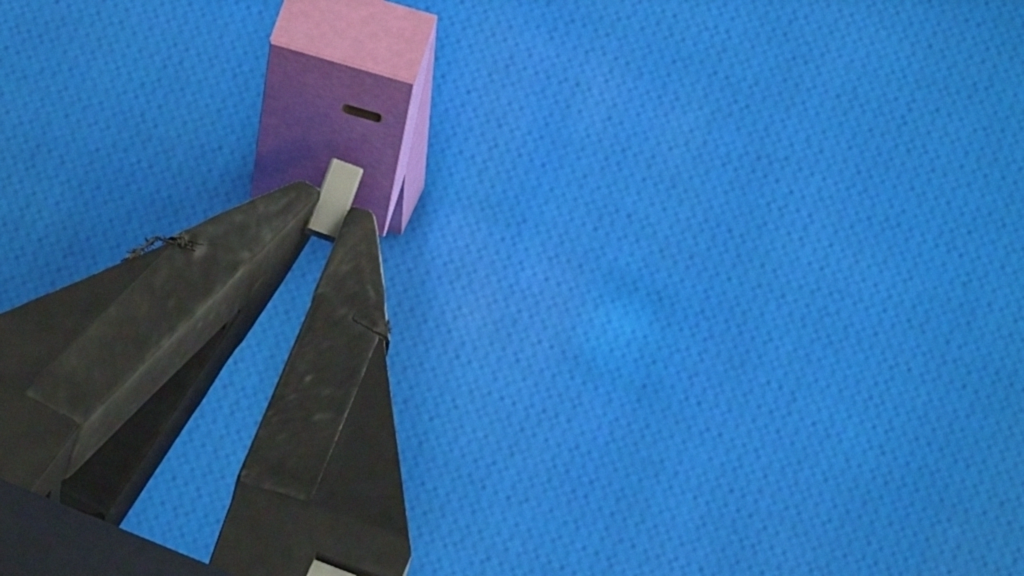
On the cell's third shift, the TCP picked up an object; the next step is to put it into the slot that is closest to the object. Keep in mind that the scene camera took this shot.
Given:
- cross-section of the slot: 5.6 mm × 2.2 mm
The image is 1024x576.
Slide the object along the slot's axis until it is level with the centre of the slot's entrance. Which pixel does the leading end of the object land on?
(360, 125)
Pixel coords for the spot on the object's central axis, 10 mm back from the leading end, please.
(327, 219)
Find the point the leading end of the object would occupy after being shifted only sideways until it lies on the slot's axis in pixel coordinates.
(348, 154)
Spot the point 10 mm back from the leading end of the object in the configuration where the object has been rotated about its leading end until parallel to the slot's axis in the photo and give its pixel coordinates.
(328, 220)
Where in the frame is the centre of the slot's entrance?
(362, 113)
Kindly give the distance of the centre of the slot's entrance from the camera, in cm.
48.5 cm
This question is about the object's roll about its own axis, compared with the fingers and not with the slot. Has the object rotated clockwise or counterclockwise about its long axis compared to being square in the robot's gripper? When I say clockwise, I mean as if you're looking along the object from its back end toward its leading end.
clockwise
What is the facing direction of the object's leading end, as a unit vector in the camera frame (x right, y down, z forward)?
[0.25, -0.79, 0.56]
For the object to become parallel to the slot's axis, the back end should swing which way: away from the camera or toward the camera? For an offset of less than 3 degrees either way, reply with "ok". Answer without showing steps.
ok
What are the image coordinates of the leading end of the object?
(346, 166)
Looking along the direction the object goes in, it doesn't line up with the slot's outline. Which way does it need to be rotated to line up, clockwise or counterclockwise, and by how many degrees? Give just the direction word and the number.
counterclockwise 6
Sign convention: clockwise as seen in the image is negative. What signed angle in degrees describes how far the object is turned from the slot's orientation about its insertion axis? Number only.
-6
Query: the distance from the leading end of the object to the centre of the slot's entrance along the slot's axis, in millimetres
7.7
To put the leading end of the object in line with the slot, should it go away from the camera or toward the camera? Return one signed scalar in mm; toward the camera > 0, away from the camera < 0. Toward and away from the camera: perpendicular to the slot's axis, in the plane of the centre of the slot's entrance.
3.0
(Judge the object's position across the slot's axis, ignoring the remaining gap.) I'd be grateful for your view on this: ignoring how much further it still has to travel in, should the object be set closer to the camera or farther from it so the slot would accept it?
closer
